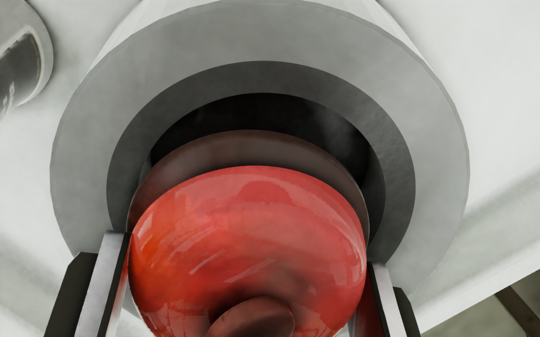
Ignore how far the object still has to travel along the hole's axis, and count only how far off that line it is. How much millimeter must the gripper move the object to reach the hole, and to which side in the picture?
4.2 mm to the right

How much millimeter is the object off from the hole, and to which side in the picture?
4.2 mm to the left

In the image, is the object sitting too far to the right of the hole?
No

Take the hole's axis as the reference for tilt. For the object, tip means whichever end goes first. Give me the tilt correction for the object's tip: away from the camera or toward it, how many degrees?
Away from the camera, 2°

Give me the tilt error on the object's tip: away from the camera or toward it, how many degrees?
Toward the camera, 2°

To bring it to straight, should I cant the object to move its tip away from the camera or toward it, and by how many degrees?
Tip away from the camera, 2°

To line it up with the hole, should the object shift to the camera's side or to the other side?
the camera's side
